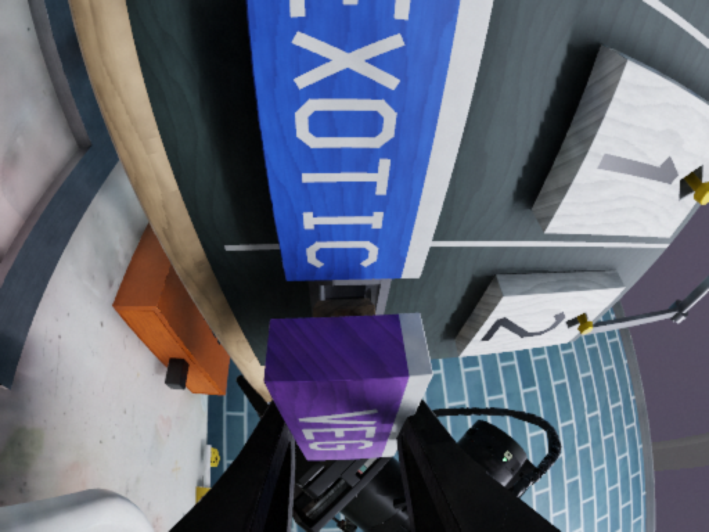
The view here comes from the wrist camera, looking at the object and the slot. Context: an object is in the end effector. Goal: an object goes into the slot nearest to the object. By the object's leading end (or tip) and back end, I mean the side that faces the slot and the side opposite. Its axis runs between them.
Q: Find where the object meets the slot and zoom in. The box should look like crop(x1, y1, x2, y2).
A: crop(240, 160, 520, 440)
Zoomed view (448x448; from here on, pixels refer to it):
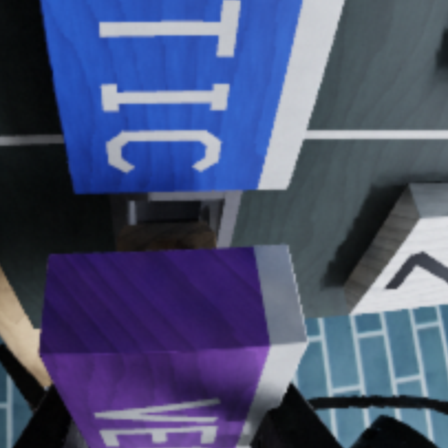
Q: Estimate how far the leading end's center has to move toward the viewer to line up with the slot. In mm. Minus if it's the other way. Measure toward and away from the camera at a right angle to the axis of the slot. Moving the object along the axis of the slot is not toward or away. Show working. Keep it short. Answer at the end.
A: Leading end at [167, 276], slot at [173, 250]
Gap along the axis ≈ 12.6 mm
Pushed straight in, it lands at [165, 227]
Its miss has a component of 23.0 px toward the viewer
Scale that way ≈ 2.14 px/mm
Offset = 23.0 / 2.14 = 10.7 mm
Final answer: -10.7
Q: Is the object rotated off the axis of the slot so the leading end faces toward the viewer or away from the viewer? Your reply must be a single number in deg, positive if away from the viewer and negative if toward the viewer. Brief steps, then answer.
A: If it were straight, the object would be seen about 63° from end-on
It's seen about 56° from end-on
Its back end leans 63 - 56 = 7° toward the viewer, so its leading end points away from the viewer
Final answer: 7
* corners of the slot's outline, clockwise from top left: [128, 202], [223, 200], [207, 285], [134, 287]
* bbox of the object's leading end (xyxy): [122, 218, 208, 320]
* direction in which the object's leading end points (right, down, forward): [-0.06, -0.71, 0.71]
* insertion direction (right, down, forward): [-0.06, -0.79, 0.61]
